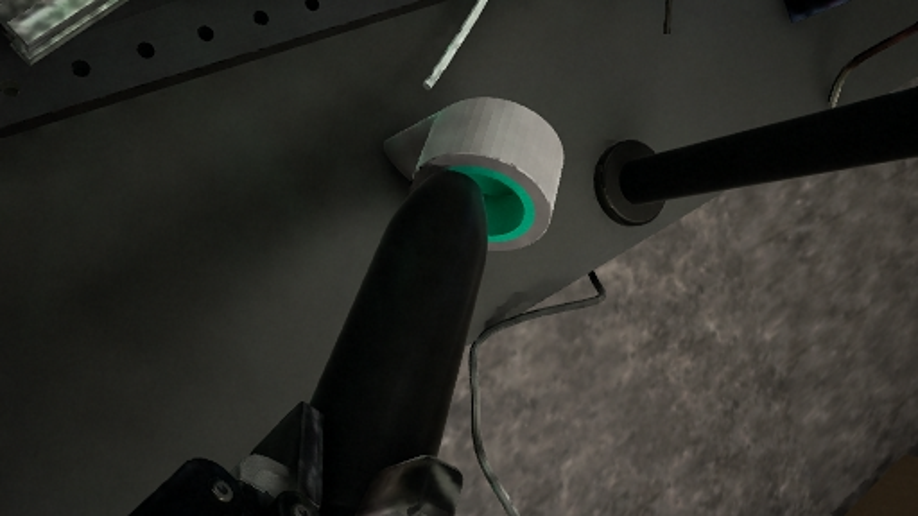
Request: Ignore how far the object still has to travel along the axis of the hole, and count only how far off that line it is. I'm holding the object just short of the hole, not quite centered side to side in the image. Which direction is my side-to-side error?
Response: Leftward.
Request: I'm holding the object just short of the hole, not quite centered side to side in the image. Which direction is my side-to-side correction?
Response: Rightward.
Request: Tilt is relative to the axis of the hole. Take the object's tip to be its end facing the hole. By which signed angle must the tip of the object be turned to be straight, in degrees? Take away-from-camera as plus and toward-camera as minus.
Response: -12°
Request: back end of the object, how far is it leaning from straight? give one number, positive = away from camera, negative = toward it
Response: -12°
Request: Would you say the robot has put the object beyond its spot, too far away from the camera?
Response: No
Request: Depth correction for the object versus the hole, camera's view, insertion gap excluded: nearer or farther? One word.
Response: farther
